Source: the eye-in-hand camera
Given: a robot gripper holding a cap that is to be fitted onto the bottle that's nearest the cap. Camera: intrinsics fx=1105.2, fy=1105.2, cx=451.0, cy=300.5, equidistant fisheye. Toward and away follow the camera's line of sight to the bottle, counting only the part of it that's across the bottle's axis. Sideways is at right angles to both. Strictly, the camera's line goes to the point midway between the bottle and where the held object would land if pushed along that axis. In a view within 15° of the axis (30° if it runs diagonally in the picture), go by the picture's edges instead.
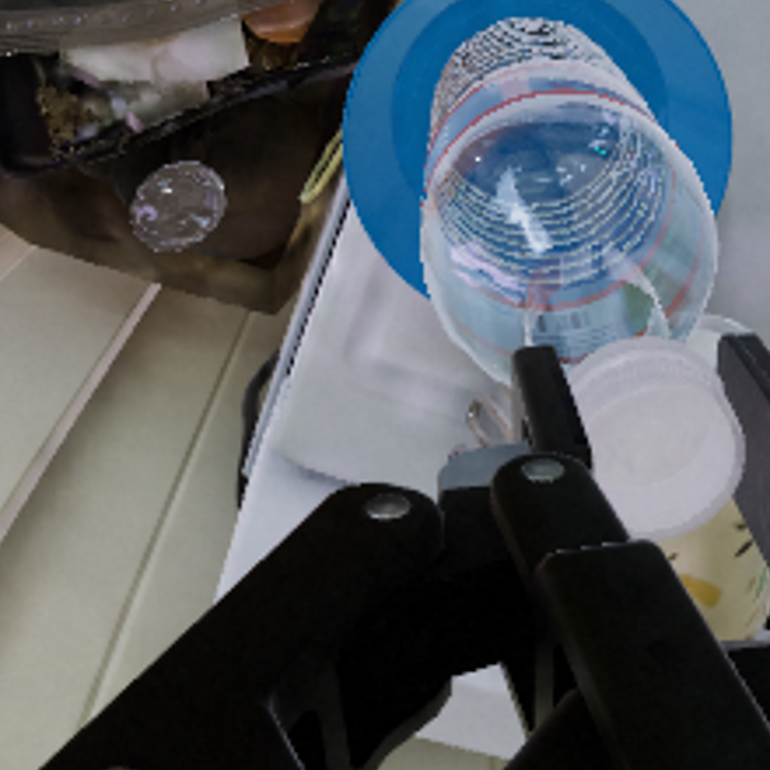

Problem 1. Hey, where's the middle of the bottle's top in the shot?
[599, 344]
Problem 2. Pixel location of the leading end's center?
[638, 420]
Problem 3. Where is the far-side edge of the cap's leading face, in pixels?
[662, 493]
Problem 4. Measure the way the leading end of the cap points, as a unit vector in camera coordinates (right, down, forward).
[-0.04, -0.36, 0.93]
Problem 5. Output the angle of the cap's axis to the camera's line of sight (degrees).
29°
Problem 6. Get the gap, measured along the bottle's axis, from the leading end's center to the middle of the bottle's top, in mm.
21 mm
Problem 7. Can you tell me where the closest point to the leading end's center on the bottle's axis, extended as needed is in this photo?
[616, 398]
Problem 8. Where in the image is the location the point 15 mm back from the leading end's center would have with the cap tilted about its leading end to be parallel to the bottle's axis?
[655, 469]
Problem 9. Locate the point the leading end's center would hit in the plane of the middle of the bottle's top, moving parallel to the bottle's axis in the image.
[619, 365]
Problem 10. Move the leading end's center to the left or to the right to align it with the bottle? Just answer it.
left
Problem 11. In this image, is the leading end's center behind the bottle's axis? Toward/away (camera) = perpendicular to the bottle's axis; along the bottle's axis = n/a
yes
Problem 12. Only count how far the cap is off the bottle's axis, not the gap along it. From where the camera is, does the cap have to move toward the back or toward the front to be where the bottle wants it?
front
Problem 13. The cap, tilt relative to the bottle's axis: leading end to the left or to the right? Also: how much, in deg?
left, 2°
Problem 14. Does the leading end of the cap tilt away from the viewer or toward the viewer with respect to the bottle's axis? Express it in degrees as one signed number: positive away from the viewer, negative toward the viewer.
0
